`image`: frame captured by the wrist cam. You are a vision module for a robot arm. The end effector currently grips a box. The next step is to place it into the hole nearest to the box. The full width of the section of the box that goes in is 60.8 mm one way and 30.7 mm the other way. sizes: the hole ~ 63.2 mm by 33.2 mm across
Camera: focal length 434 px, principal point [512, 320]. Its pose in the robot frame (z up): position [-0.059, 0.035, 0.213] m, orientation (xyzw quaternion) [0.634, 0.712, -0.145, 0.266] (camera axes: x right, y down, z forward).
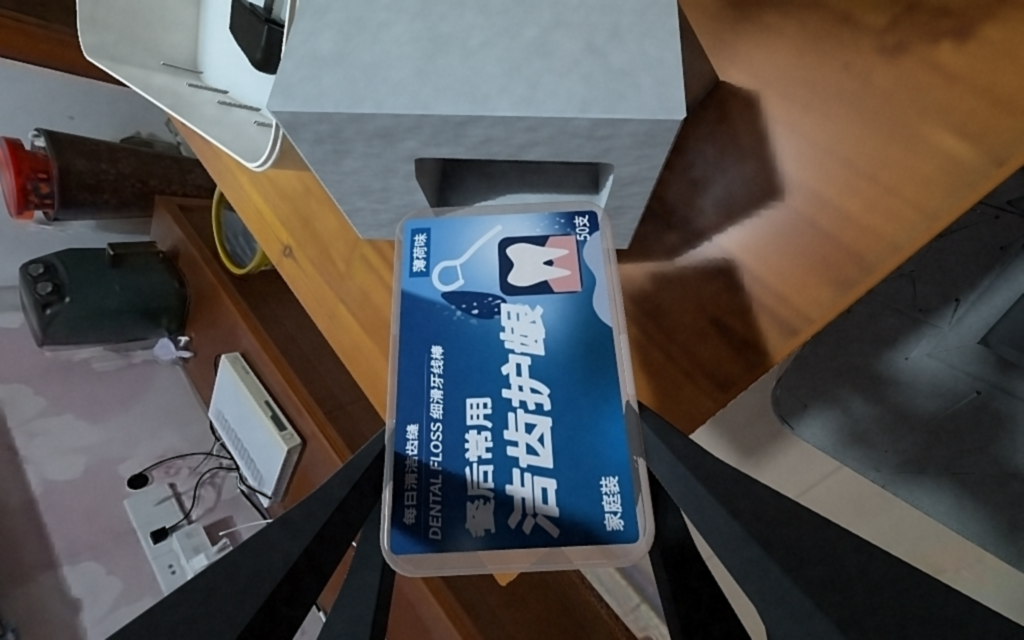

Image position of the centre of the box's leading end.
[503, 229]
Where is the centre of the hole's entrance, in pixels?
[513, 193]
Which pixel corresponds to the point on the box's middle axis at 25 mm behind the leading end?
[507, 304]
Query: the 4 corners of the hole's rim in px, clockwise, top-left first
[408, 157], [617, 162], [600, 223], [431, 217]
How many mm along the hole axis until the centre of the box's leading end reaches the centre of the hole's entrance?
18.2 mm
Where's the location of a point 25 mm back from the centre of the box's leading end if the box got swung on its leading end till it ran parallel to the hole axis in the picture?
[496, 305]
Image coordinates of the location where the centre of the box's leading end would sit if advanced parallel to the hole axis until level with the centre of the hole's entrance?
[507, 179]
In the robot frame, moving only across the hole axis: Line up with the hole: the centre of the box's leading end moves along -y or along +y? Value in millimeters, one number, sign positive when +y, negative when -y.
-1.7
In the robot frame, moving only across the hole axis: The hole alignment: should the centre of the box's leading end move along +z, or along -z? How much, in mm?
6.3 mm -z
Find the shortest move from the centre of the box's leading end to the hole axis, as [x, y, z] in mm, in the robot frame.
[3.7, -1.7, -6.3]
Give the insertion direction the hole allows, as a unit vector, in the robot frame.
[-0.86, -0.27, -0.43]
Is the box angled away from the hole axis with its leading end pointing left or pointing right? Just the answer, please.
left
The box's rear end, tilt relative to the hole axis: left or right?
right
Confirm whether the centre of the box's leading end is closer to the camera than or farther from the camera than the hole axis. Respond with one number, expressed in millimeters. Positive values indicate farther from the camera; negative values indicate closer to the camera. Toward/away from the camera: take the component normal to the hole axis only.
-7.2
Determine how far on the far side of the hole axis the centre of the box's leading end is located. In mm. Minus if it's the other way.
-7.2
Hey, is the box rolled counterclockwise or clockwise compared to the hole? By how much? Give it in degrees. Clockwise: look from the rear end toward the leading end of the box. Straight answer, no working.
1 degree clockwise
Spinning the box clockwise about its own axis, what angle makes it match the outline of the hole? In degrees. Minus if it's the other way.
-1
